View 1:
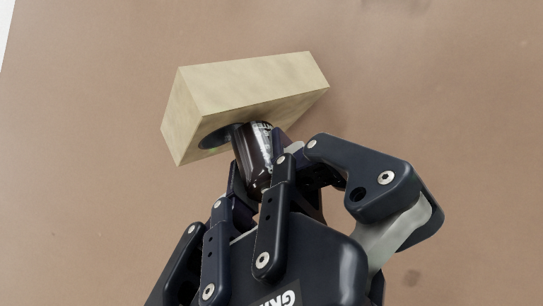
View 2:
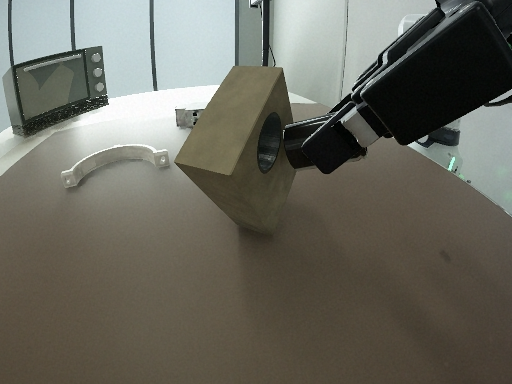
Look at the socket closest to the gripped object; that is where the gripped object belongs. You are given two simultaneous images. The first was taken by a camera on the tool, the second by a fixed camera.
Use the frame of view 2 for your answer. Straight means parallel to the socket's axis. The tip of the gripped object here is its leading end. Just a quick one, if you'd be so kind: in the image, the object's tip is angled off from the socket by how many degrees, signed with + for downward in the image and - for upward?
+23°
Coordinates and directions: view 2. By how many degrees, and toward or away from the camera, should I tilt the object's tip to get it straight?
7 degrees, toward the camera.
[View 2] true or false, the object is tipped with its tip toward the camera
false
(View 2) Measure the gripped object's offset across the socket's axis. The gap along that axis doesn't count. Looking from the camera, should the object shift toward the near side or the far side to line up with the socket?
Near side
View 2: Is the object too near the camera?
No
